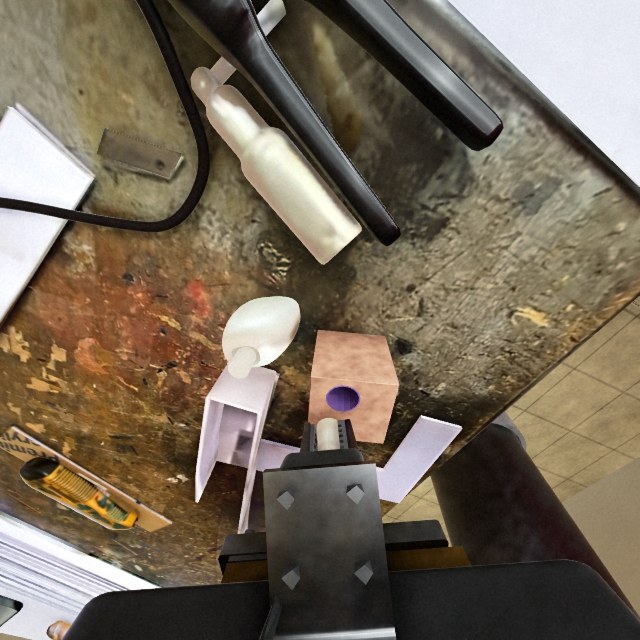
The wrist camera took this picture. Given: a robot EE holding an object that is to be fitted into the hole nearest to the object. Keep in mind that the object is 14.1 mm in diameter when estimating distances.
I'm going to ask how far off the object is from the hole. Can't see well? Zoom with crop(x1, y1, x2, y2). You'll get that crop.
crop(290, 370, 390, 470)
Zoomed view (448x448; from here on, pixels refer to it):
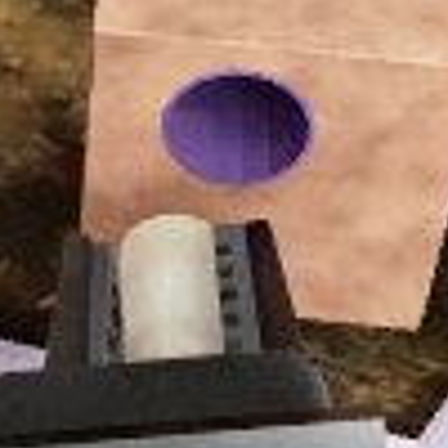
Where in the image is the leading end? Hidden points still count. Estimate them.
(173, 254)
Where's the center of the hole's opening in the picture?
(237, 129)
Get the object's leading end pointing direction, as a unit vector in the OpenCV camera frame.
[0.00, -0.42, 0.91]
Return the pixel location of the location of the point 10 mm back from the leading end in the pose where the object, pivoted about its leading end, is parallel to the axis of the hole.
(170, 320)
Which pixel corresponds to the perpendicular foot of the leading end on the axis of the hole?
(238, 194)
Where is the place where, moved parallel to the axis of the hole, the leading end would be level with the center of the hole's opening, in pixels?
(176, 188)
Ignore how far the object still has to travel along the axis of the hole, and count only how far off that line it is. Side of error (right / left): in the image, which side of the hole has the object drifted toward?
Left
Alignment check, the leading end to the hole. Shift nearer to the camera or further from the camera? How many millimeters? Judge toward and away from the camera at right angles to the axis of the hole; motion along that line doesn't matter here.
nearer, 11.4 mm
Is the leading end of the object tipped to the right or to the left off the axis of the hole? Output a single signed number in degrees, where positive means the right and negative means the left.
-4.0
